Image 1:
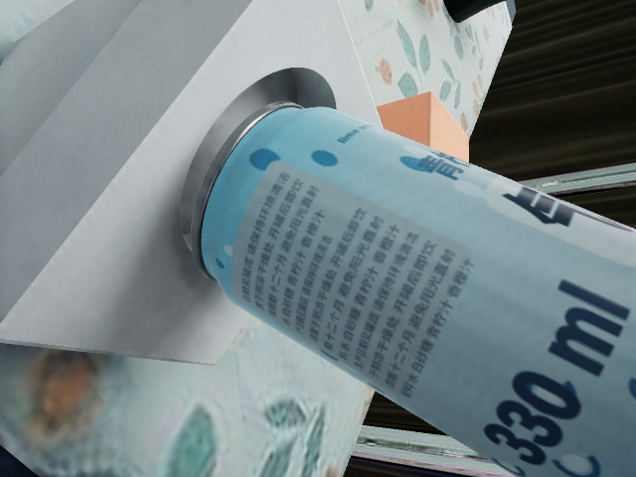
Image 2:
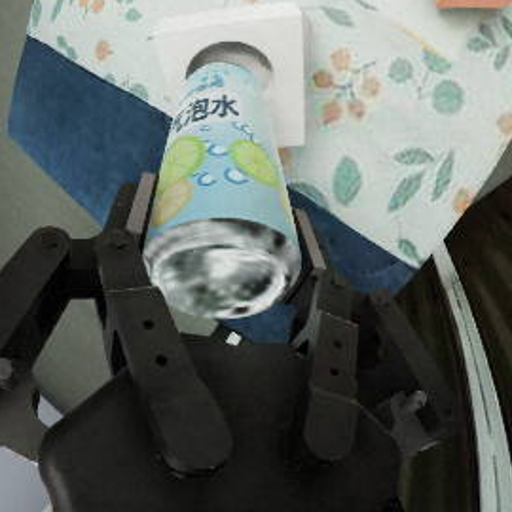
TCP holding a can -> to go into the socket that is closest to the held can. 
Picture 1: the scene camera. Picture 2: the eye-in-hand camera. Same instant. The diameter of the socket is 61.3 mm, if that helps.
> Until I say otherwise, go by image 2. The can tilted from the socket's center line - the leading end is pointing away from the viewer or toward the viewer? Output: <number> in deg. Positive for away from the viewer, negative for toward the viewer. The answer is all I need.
7.8
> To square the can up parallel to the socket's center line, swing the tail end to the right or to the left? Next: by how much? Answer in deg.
Left, 0.9°
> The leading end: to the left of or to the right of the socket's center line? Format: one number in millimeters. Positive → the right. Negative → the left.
-5.3
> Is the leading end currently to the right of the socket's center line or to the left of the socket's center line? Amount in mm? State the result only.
Left, 5.3 mm
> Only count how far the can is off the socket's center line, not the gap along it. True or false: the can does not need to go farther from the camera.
True
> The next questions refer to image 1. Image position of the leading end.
[258, 194]
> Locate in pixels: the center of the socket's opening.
[267, 172]
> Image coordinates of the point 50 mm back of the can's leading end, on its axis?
[428, 279]
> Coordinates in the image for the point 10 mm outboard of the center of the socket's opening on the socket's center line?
[293, 190]
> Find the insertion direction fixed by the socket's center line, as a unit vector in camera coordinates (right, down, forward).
[-0.75, -0.53, 0.40]
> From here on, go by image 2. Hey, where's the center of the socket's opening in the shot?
[229, 82]
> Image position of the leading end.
[221, 96]
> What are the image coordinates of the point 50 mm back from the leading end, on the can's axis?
[221, 134]
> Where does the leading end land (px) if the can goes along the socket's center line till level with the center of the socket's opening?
[222, 92]
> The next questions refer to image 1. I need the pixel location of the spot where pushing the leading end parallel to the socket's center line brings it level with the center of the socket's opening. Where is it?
[242, 183]
